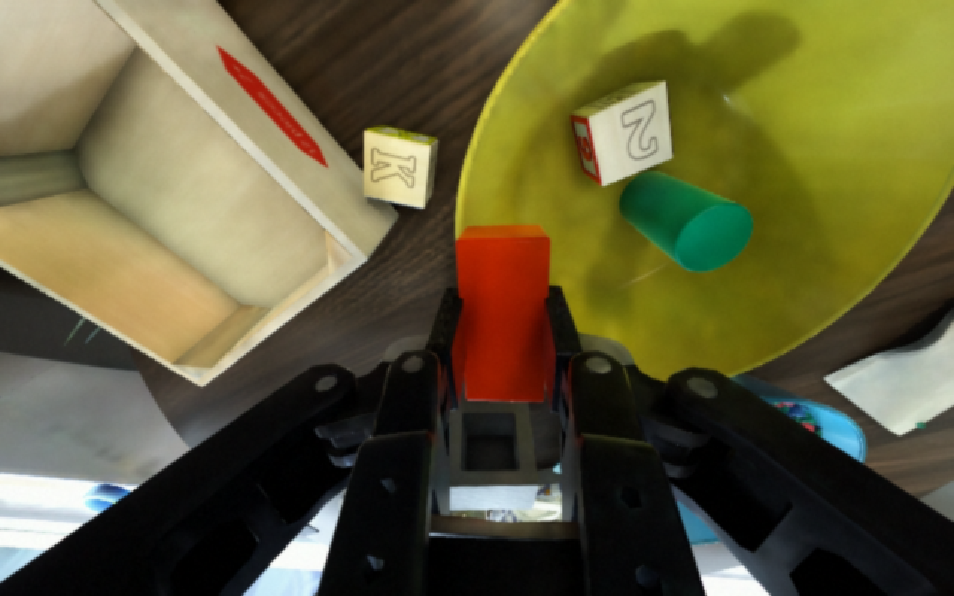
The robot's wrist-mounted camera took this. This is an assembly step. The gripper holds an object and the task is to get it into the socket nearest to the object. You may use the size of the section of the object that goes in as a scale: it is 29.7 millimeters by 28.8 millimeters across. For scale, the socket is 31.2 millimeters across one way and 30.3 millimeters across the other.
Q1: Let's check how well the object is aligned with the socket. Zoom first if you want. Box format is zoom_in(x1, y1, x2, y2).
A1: zoom_in(290, 166, 720, 596)
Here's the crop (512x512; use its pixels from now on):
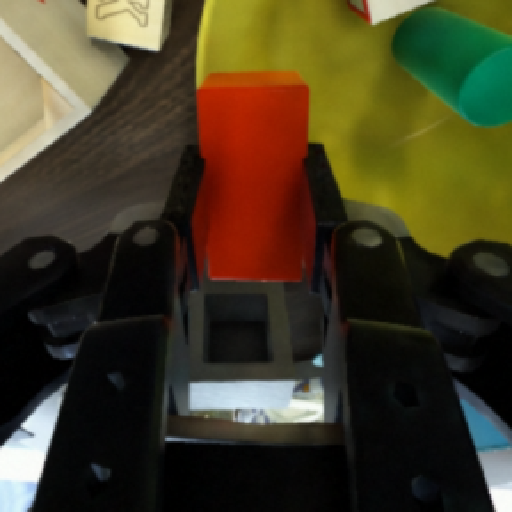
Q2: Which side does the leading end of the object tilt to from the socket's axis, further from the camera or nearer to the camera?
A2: nearer
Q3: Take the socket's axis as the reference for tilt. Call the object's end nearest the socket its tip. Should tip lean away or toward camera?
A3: away
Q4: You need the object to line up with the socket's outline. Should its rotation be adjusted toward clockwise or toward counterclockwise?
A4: It should be adjusted toward counterclockwise.
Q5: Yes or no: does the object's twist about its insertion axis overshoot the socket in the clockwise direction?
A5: Yes
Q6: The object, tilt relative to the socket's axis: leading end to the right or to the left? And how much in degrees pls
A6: 0°
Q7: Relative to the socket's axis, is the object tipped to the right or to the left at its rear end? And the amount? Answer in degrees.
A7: 0°
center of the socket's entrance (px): (236, 326)
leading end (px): (254, 254)
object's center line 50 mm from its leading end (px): (252, 111)
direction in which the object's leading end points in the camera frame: [0.04, 0.93, 0.35]
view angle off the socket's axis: 22°
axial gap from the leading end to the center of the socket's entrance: 60.1 mm
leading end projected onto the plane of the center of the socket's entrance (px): (253, 326)
